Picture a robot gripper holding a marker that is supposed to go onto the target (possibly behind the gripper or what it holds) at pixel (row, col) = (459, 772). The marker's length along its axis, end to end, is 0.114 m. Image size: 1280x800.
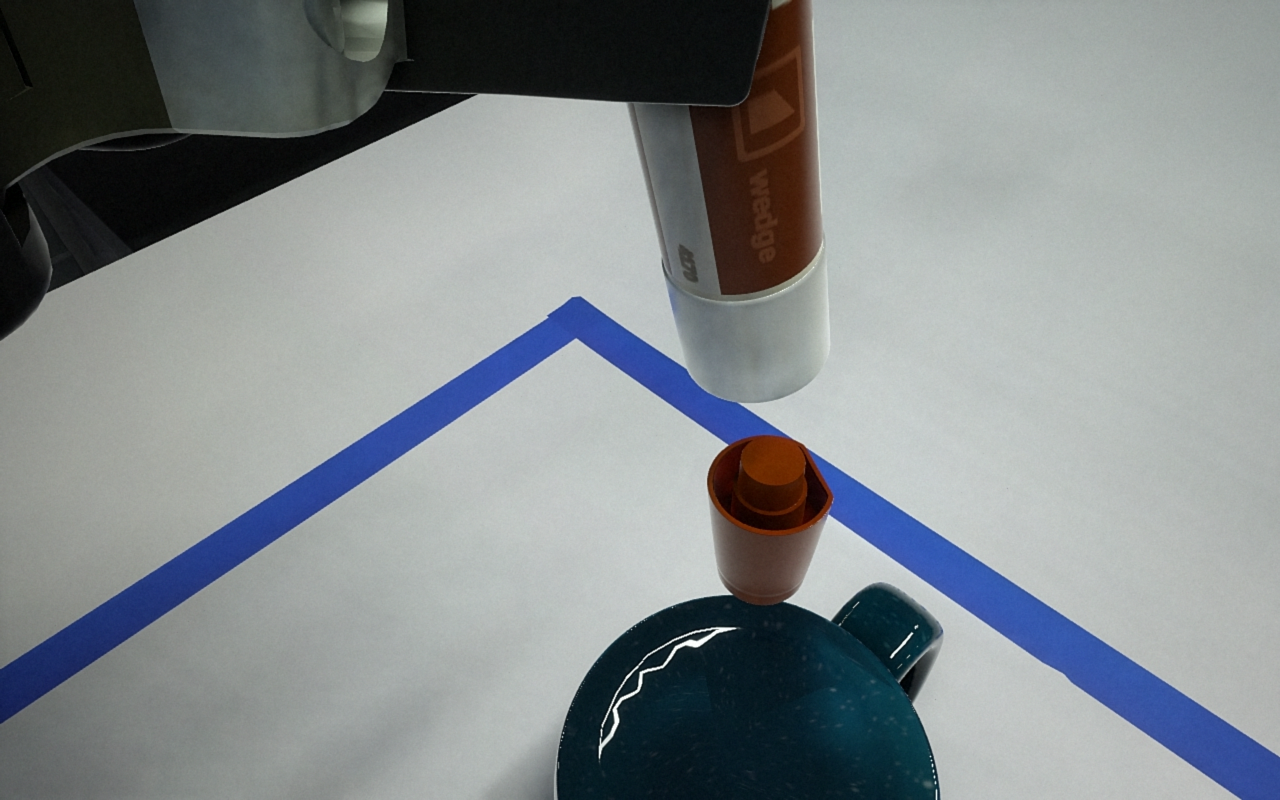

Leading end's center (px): (756, 348)
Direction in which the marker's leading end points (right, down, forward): [0.20, 0.63, 0.75]
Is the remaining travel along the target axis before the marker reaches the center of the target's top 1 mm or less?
No
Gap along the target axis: 23 mm
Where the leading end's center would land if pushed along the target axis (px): (746, 466)
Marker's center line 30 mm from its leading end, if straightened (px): (774, 123)
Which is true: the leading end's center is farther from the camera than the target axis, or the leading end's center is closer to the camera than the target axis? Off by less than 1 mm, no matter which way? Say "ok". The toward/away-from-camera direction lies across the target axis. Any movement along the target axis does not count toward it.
Closer
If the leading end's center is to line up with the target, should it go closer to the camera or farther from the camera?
Farther
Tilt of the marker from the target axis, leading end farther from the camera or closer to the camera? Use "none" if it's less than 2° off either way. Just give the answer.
Farther
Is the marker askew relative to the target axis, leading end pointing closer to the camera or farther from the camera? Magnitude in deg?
Farther, 4.9°
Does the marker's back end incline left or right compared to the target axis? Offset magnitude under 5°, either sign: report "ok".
Left
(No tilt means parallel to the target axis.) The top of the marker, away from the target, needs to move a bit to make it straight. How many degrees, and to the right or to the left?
8.4° to the right
